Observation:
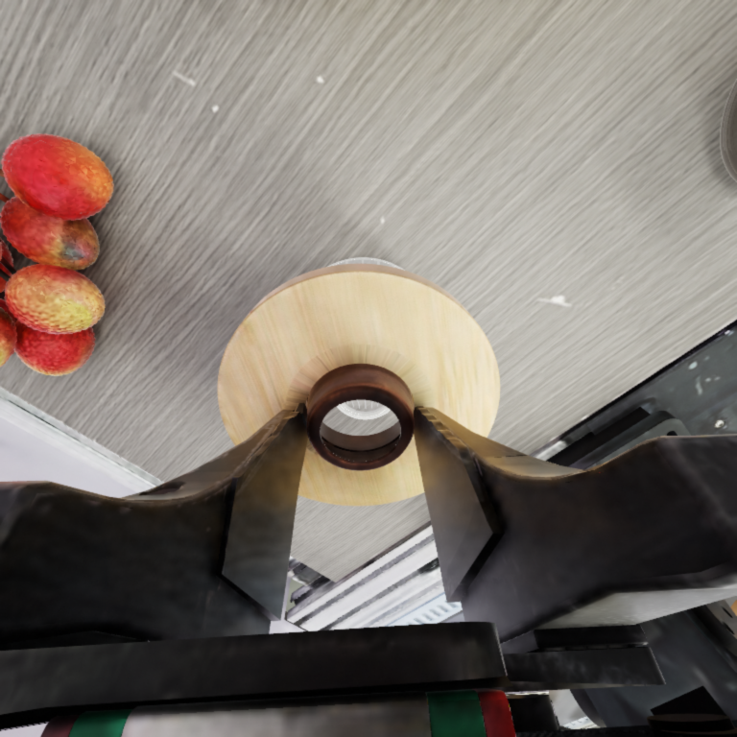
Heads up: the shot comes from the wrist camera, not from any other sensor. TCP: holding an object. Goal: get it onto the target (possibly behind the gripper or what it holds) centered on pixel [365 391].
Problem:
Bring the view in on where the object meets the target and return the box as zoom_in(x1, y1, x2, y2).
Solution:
zoom_in(130, 210, 580, 660)
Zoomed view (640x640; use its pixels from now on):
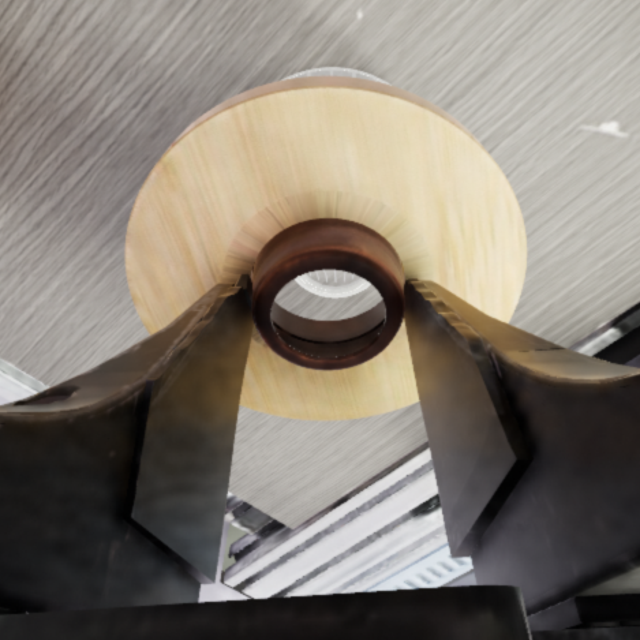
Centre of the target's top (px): [335, 257]
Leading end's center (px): [328, 263]
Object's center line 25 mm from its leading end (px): [328, 312]
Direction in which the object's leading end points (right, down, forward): [-0.03, -0.48, 0.88]
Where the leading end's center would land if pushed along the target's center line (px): [327, 257]
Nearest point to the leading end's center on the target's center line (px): [336, 263]
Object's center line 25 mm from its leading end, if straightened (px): [328, 309]
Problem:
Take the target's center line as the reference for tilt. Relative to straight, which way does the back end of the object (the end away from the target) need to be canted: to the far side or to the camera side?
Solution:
Camera side
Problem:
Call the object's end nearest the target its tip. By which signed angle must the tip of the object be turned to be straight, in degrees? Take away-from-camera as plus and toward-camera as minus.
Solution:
+2°
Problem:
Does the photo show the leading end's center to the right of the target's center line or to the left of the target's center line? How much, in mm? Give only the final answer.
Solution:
Left, 2.7 mm
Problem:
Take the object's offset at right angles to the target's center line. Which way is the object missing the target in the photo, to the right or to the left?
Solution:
It's missing it to the left.
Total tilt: 2°
